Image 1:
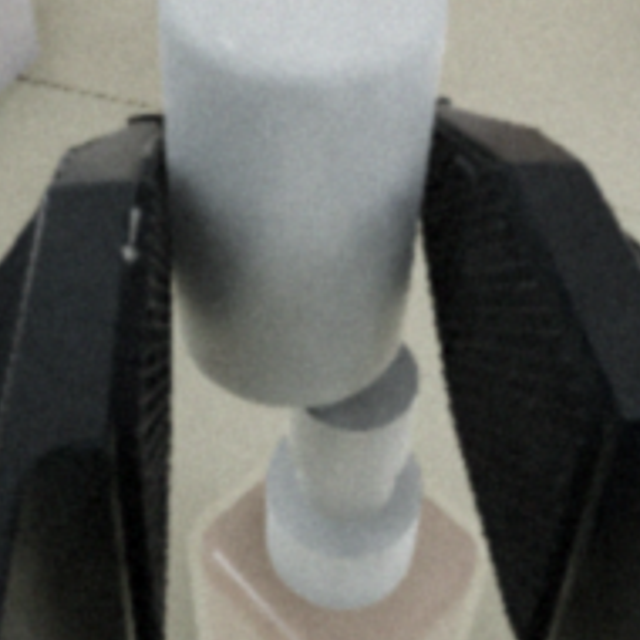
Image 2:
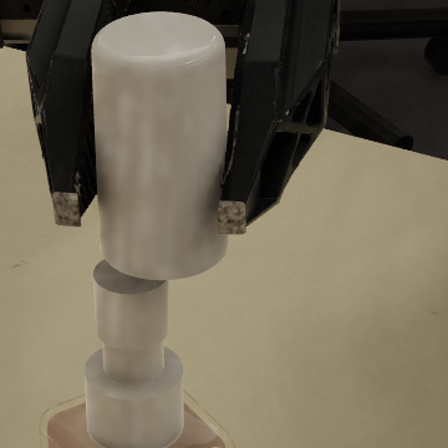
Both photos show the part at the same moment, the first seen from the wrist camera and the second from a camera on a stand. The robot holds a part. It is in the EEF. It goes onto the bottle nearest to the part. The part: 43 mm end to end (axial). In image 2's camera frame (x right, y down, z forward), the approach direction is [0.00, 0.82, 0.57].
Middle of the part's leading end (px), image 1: (290, 311)
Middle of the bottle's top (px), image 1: (354, 368)
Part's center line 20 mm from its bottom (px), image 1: (295, 177)
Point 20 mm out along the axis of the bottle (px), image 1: (364, 246)
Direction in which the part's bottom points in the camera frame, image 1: [-0.02, 0.75, 0.66]
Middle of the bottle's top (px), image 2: (130, 269)
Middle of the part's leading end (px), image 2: (164, 245)
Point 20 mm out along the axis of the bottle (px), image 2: (128, 178)
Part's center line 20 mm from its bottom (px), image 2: (161, 150)
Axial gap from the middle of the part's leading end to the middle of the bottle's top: 7.5 mm
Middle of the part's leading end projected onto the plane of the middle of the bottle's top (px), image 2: (165, 278)
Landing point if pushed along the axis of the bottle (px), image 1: (289, 353)
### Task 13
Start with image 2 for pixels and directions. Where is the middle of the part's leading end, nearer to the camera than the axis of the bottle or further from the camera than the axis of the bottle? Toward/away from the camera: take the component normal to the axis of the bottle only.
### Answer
Nearer
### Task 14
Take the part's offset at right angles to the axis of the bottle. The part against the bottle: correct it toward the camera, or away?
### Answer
away
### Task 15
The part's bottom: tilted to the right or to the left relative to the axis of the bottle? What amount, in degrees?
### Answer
1° right
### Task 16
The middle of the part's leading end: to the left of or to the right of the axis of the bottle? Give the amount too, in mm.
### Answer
6.4 mm right
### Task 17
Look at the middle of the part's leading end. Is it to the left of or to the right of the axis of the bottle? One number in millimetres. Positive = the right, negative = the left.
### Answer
6.4
